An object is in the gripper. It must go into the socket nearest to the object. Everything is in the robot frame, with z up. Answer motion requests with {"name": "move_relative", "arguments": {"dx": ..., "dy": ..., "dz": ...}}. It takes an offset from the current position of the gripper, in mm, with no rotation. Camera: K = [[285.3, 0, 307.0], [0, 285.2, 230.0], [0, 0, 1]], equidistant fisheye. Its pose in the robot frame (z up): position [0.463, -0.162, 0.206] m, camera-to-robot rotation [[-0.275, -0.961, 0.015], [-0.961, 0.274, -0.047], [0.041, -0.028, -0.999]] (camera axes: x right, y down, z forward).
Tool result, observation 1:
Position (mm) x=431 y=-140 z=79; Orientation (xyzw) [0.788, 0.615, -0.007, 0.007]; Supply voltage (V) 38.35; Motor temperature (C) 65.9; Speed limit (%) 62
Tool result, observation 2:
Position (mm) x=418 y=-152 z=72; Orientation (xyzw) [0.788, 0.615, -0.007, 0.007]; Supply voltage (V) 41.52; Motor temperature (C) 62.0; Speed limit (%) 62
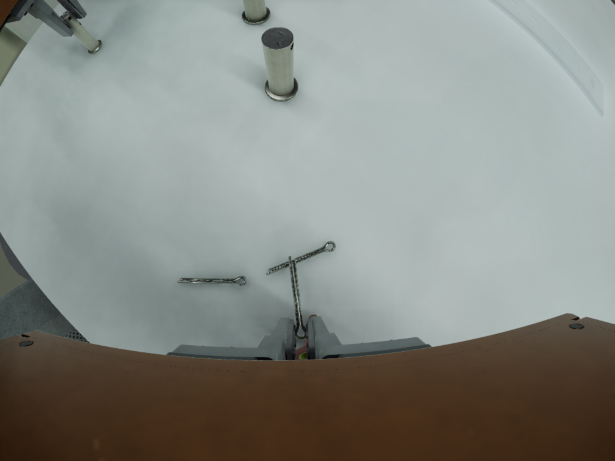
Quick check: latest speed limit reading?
62%
